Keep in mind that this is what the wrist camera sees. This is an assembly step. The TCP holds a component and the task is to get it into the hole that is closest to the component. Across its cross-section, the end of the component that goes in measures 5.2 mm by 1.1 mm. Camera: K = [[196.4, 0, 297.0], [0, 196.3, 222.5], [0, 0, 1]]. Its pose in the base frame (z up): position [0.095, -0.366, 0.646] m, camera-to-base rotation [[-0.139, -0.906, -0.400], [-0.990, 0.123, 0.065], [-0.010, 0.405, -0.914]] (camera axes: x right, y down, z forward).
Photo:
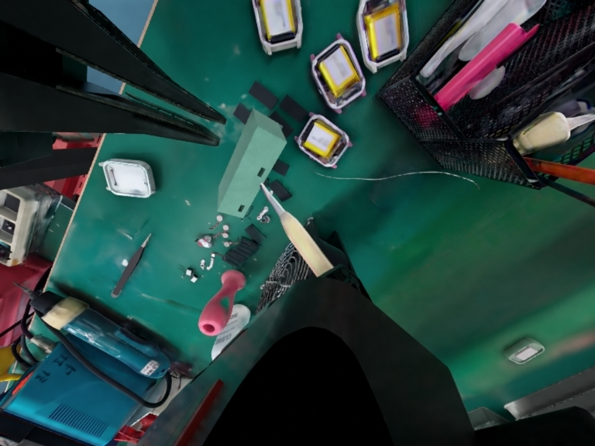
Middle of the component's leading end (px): [260, 184]
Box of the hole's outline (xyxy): [256, 167, 265, 177]
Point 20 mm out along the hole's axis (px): [264, 189]
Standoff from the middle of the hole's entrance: 4.6 mm
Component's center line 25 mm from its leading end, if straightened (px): [265, 207]
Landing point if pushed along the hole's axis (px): [260, 180]
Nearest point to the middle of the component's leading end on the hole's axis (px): [261, 175]
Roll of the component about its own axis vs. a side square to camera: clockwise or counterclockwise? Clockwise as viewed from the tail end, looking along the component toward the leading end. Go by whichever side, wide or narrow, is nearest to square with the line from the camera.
Counterclockwise
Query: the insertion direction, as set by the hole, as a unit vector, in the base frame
[0.39, 0.19, -0.90]
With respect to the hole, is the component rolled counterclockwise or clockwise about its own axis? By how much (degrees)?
Can't tell exactly from this view: somewhere between 24° clockwise and 12° counterclockwise. A closer look or another angle would help.
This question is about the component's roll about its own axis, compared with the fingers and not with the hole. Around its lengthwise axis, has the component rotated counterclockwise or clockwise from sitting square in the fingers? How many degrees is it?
Hard to tell from this view: probably between 8° clockwise and 28° counterclockwise. I'd look again from closer, or from another side.
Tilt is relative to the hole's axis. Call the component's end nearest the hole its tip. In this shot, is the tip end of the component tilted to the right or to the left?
It's tilted to the left.
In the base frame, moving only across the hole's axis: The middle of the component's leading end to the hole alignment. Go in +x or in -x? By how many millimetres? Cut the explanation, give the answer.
5.9 mm +x
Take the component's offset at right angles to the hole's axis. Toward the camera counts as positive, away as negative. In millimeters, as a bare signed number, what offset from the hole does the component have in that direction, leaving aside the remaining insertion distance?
-6.4
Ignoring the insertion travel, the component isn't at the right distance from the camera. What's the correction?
Bring it closer to the camera.
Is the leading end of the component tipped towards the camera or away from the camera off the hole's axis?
Towards
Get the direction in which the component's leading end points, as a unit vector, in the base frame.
[0.55, 0.48, -0.69]
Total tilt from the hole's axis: 23°
